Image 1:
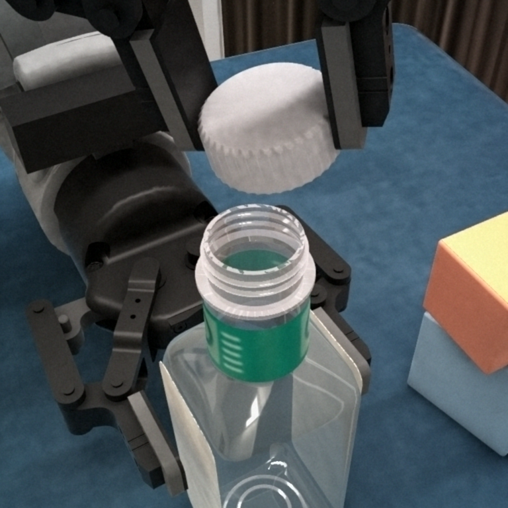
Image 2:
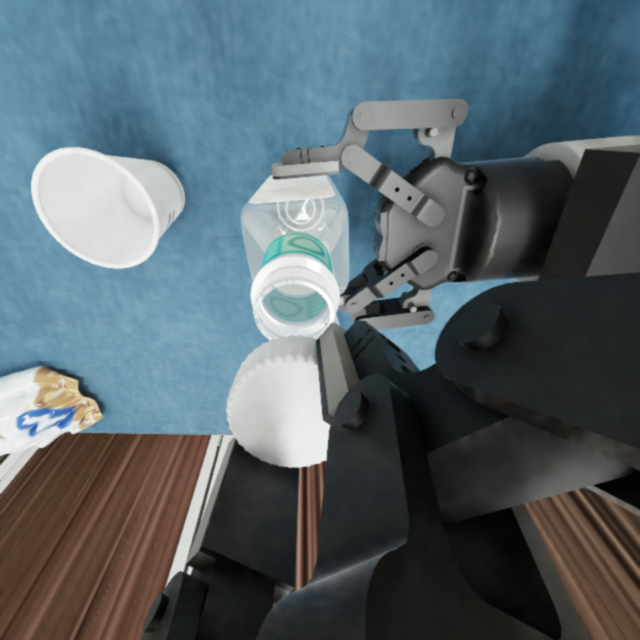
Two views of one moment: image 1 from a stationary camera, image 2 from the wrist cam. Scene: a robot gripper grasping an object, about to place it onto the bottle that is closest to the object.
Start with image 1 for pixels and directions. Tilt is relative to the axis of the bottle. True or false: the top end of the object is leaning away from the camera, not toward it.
False
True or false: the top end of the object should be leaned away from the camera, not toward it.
True
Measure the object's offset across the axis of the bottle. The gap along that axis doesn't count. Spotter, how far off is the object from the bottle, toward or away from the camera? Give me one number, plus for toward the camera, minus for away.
-4.5 mm
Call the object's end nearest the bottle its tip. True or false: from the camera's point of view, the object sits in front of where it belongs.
False
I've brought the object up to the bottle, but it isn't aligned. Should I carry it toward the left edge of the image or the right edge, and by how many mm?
The left edge, 6.7 mm
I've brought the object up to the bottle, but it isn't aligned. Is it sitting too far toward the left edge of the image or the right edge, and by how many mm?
The right edge, 6.7 mm
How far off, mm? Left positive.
-6.7 mm
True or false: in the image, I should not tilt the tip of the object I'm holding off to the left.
False
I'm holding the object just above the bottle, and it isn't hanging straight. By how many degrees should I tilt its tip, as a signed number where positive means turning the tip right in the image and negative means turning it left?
-12°
